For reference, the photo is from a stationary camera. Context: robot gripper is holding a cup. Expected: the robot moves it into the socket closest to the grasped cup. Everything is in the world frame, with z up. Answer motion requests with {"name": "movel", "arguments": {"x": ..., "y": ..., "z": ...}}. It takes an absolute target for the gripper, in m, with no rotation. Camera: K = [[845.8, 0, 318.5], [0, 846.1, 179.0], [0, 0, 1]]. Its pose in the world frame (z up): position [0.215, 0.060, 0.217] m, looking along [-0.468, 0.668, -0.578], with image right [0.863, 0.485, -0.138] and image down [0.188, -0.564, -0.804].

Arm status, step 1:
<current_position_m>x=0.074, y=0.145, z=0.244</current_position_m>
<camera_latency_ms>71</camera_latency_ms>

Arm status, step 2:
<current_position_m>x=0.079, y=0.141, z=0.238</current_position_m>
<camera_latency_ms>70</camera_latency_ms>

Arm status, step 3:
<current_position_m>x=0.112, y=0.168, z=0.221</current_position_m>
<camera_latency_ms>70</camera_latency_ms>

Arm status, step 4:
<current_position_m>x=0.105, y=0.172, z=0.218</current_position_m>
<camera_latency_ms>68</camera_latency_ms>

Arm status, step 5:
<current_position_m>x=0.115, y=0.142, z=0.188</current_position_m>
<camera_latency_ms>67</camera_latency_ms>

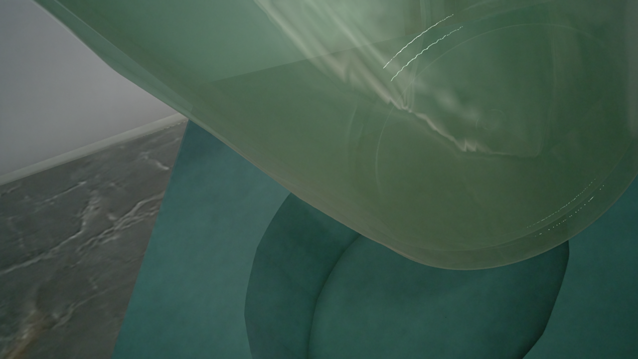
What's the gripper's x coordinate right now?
0.115
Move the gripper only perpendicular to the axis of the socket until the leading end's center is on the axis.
{"name": "movel", "arguments": {"x": 0.097, "y": 0.121, "z": 0.174}}
